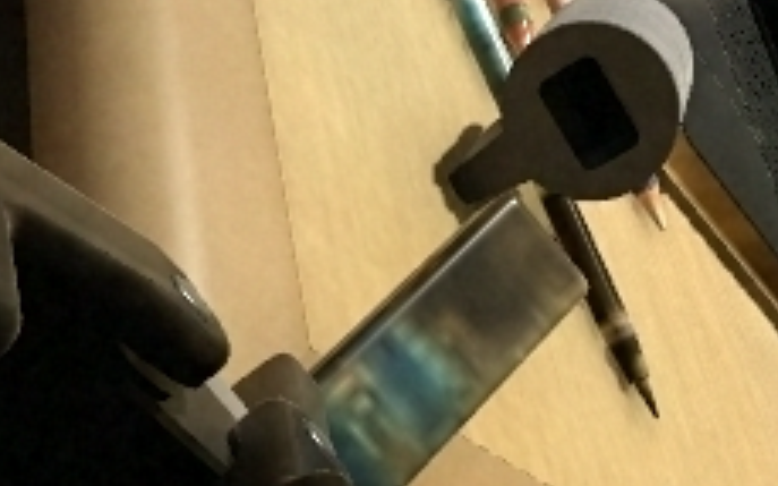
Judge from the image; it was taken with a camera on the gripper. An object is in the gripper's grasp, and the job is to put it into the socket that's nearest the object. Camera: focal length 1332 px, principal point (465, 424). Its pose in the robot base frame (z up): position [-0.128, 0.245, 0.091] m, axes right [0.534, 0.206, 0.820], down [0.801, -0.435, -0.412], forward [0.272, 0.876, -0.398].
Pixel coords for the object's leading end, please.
(536, 247)

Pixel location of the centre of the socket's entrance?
(588, 114)

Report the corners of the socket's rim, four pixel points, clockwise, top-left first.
(533, 86), (591, 51), (643, 141), (586, 174)

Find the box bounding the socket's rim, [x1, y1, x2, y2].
[533, 51, 643, 174]

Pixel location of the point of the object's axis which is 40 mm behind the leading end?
(357, 427)

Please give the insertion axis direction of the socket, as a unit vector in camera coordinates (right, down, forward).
[0.21, -0.44, 0.88]

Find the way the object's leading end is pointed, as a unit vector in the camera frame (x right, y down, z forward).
[0.60, -0.64, 0.48]

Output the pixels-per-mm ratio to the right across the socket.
5.1

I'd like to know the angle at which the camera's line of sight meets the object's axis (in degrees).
54°

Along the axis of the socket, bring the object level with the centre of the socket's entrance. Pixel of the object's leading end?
(602, 115)

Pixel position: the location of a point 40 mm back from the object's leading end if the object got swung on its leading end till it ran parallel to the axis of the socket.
(481, 356)

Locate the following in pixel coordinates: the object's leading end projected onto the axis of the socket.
(517, 245)

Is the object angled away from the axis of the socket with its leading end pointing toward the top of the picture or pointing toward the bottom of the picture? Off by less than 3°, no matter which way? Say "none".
Up

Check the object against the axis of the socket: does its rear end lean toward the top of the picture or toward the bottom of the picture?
Down

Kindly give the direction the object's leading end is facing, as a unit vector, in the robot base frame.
[-0.06, 0.83, 0.56]

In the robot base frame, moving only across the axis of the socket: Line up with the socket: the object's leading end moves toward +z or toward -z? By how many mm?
-z, 2 mm

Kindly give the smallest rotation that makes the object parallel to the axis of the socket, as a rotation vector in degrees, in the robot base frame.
[-34, 0, -4]

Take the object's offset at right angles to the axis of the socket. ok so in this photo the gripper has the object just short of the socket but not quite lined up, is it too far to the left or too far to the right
too far to the right

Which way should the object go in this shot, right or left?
It should go left.

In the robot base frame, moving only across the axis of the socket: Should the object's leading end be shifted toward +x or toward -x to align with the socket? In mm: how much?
-x, 2 mm

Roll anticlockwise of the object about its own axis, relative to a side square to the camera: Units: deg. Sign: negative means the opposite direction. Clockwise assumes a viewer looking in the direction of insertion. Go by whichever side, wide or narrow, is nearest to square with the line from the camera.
-9

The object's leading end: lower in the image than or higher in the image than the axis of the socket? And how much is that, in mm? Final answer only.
0 mm

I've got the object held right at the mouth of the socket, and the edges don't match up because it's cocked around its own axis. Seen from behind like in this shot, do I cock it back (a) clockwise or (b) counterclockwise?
a

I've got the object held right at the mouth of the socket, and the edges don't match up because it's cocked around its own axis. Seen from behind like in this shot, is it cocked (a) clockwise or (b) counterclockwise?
b

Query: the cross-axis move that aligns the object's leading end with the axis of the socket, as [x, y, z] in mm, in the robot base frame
[-1.6, 0.0, -2.2]
